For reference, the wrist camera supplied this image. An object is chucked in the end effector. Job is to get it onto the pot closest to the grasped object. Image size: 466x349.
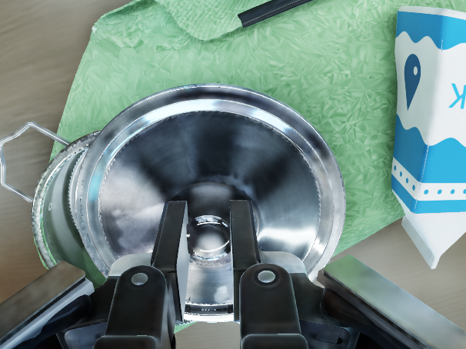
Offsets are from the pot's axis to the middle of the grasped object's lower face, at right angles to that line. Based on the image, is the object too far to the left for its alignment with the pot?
No

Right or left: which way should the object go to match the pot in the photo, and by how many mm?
Left, 23.5 mm

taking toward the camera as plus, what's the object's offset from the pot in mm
+21.3 mm

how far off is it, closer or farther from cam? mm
closer, 21.3 mm

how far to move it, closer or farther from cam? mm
farther, 21.3 mm
